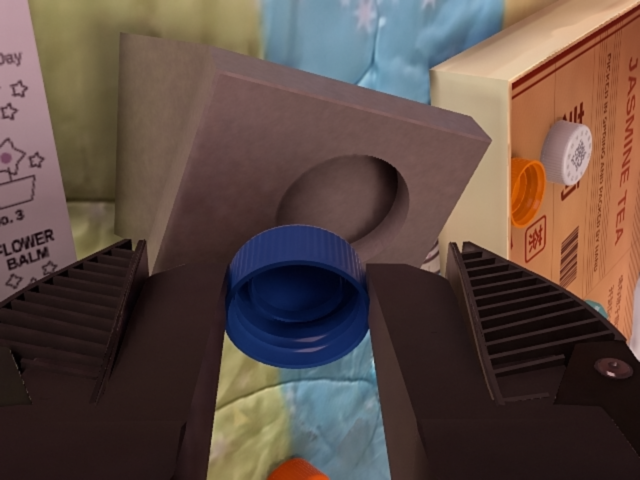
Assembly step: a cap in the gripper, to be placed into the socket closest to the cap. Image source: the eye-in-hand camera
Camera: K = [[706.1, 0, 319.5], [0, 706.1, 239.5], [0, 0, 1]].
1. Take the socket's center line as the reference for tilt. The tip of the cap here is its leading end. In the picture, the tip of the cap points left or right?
right
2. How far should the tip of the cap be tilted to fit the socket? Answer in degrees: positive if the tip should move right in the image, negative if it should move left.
-12°
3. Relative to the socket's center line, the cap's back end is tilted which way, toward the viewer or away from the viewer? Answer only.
Toward
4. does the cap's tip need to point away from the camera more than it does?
no
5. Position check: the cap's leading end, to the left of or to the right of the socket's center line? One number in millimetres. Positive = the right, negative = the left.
-15.7
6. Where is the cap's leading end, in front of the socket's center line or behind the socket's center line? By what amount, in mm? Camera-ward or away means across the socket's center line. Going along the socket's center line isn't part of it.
Behind, 1.4 mm
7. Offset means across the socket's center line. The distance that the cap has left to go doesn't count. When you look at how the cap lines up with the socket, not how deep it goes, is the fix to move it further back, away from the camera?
No
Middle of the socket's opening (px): [343, 215]
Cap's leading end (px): [296, 275]
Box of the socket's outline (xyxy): [275, 154, 409, 269]
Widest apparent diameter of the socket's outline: 140 px
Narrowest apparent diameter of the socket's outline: 108 px
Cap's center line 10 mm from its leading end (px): [297, 305]
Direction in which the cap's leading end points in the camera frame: [-0.04, -0.61, 0.79]
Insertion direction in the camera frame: [-0.26, -0.60, 0.76]
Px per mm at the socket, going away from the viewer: 3.2
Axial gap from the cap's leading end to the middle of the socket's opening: 11.8 mm
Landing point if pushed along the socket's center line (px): [285, 244]
